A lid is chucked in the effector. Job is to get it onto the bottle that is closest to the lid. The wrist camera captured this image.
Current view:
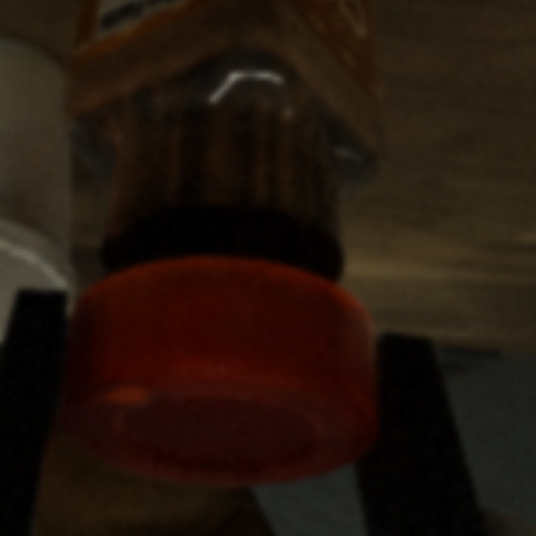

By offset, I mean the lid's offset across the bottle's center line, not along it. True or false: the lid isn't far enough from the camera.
False
